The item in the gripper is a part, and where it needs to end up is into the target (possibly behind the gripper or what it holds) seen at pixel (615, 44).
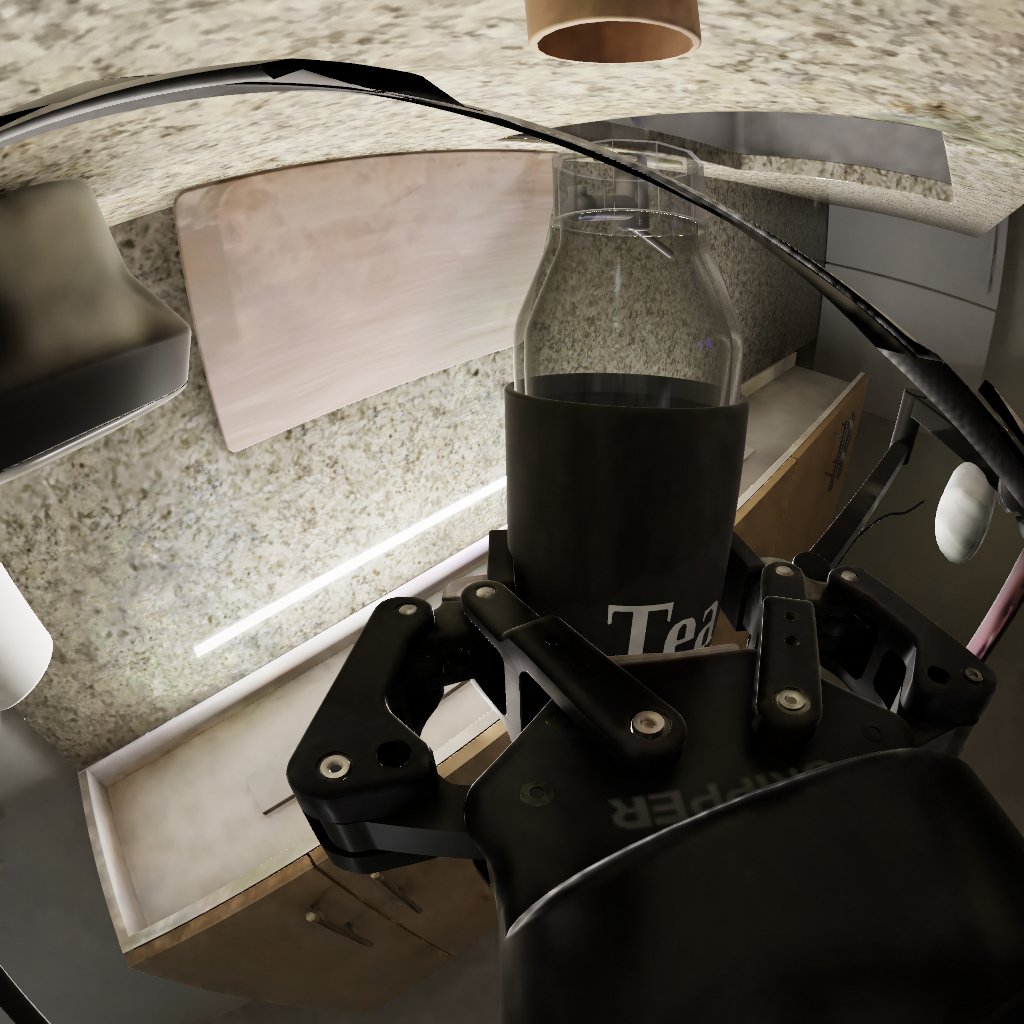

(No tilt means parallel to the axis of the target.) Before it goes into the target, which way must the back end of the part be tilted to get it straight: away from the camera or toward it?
The back end must be tilted 13° away from the camera.
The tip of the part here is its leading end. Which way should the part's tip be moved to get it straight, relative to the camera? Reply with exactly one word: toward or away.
toward
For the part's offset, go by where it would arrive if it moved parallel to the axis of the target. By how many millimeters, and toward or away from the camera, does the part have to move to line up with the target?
4.2 mm away from the camera.
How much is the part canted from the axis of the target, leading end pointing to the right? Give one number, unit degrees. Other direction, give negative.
1
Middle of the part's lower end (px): (626, 162)
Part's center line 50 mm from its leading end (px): (628, 340)
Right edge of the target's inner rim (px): (693, 46)
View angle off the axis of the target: 72°
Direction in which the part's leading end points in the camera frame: [-0.02, -0.93, -0.38]
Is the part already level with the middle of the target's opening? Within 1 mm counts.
No
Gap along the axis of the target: 36.7 mm
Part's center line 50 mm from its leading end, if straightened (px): (630, 334)
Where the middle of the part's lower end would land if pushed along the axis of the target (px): (618, 40)
